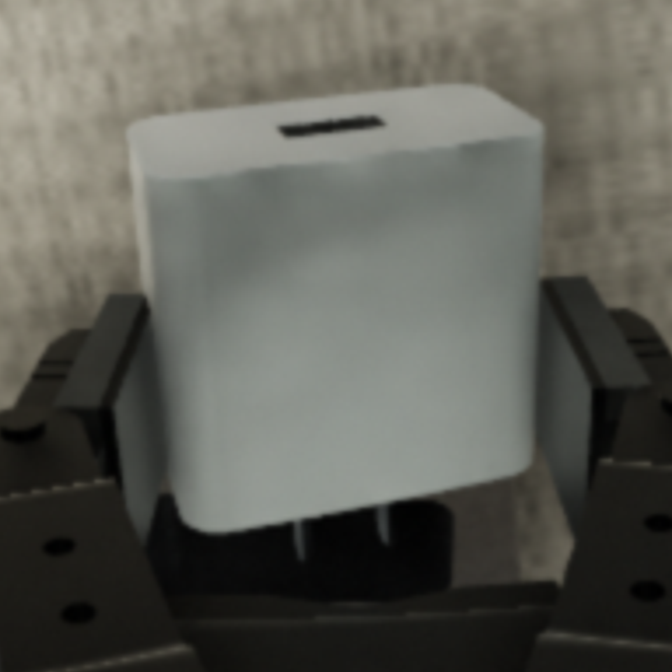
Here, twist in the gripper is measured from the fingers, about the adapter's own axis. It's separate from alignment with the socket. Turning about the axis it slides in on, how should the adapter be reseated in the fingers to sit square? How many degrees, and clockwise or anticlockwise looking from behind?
15 degrees clockwise

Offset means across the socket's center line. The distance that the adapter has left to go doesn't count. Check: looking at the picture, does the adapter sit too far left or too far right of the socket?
Too far right

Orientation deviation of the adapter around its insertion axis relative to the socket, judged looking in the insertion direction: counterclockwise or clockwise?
counterclockwise

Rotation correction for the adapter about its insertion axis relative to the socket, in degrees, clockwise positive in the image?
+22

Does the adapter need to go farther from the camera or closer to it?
Farther from the camera, by 3 mm.

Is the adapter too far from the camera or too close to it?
Too close to the camera, by 3 mm.

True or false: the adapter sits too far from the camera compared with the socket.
False

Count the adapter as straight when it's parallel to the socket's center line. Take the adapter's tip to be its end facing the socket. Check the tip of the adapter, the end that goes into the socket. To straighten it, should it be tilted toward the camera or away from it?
Toward the camera
